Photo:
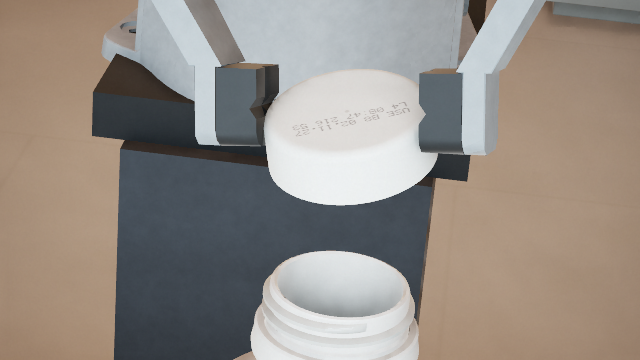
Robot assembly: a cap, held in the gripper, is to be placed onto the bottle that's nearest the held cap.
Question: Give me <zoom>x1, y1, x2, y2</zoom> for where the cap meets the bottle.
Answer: <zoom>240, 60, 540, 360</zoom>
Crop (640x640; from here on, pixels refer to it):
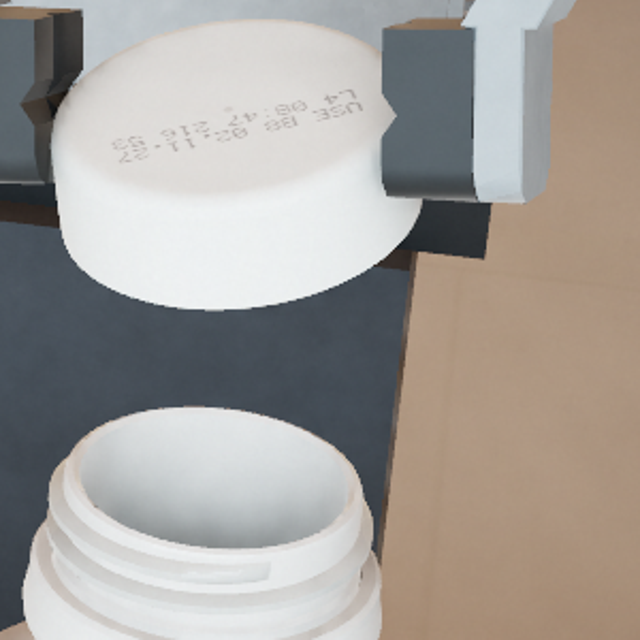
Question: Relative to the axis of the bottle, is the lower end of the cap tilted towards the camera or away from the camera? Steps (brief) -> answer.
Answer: If it were straight, the cap would be seen about 65° from end-on
It's seen about 57° from end-on
Its top leans 65 - 57 = 8° towards the camera, so its lower end points away from the camera
So: away
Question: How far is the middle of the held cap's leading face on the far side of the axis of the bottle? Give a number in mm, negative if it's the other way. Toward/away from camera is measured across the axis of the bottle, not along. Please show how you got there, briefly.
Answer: Lower end at (241, 208), bottle at (214, 476)
Gap along the axis ≈ 33.0 mm
Pushed straight on, it lands at (216, 477)
Its miss has a component of 0.9 px towards the camera
Scale that way ≈ 4.48 px/mm
Offset = 0.9 / 4.48 = 0.2 mm
So: -0.2
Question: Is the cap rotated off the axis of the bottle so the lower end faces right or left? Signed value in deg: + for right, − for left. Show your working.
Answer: Lower end at (241, 208)
10 mm back along its center line: (232, 129)
If it were straight, that would be at (250, 123)
The difference has a component of 17.4 px left
At about 9.52 px/mm, that's 17.4 / 9.52 = 1.8 mm
Its top leans asin(1.8 / 10) = 10° that way, so its lower end points right
So: 10
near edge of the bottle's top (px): (207, 553)
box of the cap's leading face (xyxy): [62, 112, 421, 313]
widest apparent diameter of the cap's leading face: 363 px
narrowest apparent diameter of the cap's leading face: 197 px
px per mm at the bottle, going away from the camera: 4.5
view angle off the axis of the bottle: 60 degrees
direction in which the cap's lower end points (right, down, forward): [0.11, 0.83, 0.55]
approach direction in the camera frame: [-0.08, 0.89, 0.44]
